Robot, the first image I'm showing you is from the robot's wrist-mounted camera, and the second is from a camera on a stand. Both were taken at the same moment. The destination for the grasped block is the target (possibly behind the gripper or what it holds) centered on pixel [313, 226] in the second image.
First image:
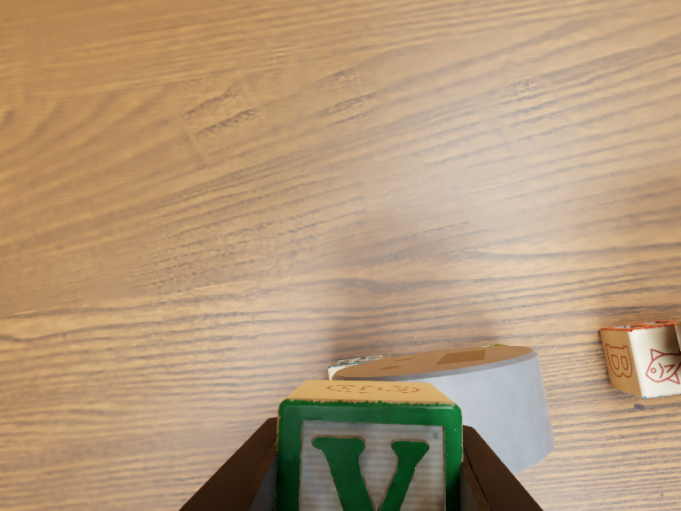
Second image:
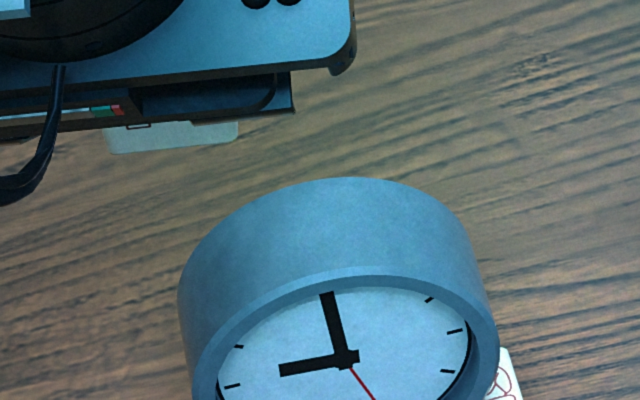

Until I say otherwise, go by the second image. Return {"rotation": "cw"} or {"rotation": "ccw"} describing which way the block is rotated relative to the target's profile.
{"rotation": "cw"}
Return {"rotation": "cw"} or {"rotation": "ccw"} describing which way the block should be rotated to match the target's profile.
{"rotation": "ccw"}
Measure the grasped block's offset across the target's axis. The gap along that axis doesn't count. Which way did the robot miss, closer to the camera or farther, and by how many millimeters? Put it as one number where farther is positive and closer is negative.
+8 mm
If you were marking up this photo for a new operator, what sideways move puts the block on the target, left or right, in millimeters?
Right, 25 mm
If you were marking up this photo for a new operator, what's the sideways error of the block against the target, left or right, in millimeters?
Left, 25 mm
